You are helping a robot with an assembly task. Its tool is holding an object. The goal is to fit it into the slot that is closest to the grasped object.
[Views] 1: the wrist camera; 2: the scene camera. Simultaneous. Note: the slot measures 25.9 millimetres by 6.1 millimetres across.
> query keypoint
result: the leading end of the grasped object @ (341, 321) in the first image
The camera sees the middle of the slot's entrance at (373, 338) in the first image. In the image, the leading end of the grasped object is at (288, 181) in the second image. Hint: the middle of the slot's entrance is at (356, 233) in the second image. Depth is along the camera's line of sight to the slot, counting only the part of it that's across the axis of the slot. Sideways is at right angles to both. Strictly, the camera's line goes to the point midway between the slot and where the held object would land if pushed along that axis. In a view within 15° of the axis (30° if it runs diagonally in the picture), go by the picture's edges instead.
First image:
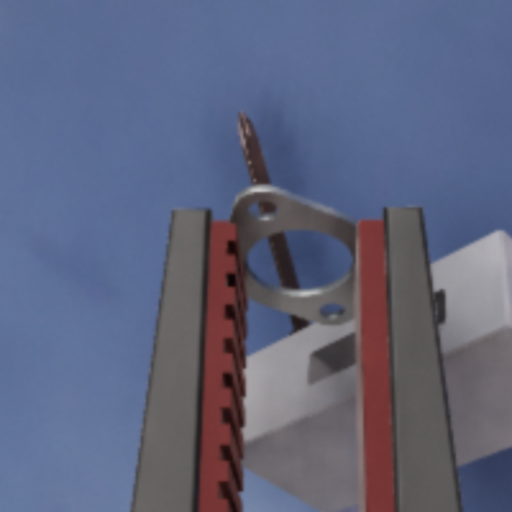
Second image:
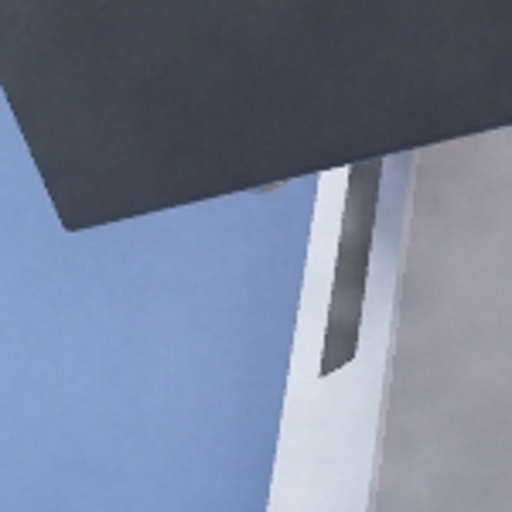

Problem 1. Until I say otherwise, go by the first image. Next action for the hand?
Tilt the object's rear end 12° down in the image and 16° farther from the camera, pivoting on its leading end. Shift the object 2.1 mm farther from the camera. Then push it straight in.
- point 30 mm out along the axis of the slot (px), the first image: (228, 230)
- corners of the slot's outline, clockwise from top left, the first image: (309, 353), (444, 288), (446, 322), (307, 386)
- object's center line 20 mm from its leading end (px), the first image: (285, 238)
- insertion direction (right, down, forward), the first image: [0.67, 0.51, 0.54]
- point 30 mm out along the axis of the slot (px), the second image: (42, 100)
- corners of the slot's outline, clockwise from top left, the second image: (356, 120), (392, 92), (355, 358), (317, 381)
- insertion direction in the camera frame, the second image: [0.89, 0.39, 0.25]
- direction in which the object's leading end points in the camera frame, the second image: [0.74, 0.67, 0.09]
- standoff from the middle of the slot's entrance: 8.1 mm
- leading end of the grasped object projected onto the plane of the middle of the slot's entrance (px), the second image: (370, 216)
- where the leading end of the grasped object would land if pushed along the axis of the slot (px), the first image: (377, 348)
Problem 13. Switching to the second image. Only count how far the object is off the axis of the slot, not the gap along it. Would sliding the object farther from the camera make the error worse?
No
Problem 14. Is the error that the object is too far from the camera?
No
